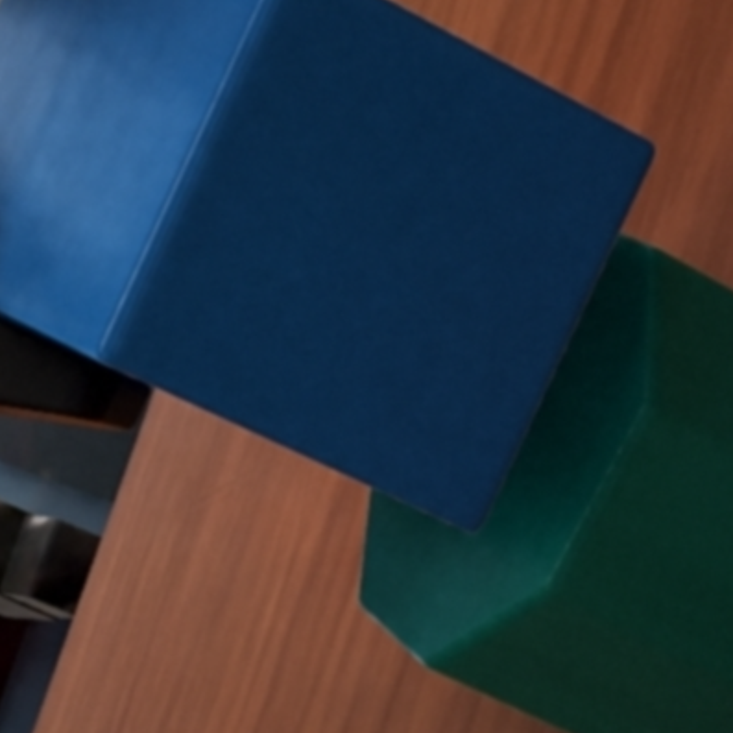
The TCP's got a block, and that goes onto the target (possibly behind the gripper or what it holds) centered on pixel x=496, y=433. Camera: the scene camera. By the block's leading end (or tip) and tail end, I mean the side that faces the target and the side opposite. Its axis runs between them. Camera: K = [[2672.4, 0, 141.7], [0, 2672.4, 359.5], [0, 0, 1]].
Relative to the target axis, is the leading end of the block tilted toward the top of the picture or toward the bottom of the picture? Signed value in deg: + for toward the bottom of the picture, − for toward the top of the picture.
-1

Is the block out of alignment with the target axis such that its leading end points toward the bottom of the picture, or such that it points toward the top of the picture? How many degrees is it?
1° up

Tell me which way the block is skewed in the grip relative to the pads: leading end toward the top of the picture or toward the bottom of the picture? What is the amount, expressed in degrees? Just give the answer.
0°

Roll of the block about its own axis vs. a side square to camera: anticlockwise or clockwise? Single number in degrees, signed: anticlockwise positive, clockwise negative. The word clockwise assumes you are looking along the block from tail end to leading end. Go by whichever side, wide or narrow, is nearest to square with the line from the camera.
4

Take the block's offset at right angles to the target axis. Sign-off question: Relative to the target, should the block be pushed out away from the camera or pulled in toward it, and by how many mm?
In toward the camera, 4.0 mm

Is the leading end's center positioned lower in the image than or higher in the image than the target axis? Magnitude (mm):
6.1 mm higher

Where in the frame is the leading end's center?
(390, 287)

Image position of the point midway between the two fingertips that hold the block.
(237, 177)

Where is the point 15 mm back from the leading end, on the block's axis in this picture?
(222, 204)

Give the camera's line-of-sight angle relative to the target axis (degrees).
62

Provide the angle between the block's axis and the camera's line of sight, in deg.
65

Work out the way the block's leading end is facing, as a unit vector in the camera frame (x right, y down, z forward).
[0.85, 0.40, 0.35]

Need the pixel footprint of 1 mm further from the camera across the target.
6.2

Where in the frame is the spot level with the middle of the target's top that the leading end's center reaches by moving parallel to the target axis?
(512, 351)
